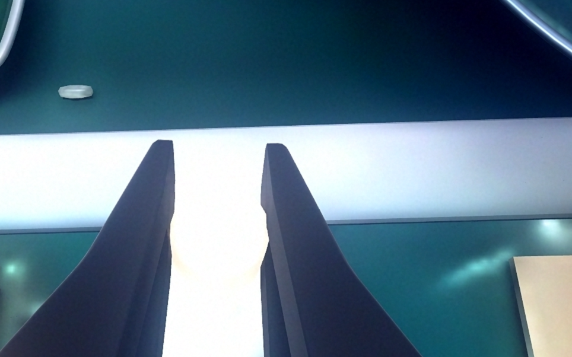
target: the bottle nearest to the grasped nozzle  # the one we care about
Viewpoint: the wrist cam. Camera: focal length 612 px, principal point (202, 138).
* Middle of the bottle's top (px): (216, 281)
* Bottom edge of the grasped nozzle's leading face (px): (217, 300)
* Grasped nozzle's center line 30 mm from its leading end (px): (216, 208)
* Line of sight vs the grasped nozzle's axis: 13°
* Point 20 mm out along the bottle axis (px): (216, 261)
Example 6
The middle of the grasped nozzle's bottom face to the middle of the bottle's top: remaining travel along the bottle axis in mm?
Unclear when looking along the axis: roughly 31 to 48 mm. A side view would help.
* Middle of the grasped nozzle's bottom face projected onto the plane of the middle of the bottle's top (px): (217, 296)
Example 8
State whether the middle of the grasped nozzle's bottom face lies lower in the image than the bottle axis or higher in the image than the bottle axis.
Lower
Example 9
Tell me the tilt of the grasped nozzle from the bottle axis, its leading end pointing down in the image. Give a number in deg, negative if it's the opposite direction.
-3
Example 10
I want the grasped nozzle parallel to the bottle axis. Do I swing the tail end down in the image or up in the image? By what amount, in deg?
Up, 3°
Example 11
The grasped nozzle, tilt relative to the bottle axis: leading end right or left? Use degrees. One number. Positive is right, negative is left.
0
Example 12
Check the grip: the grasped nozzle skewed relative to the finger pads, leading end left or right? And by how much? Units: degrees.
Right, 1°
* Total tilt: 3°
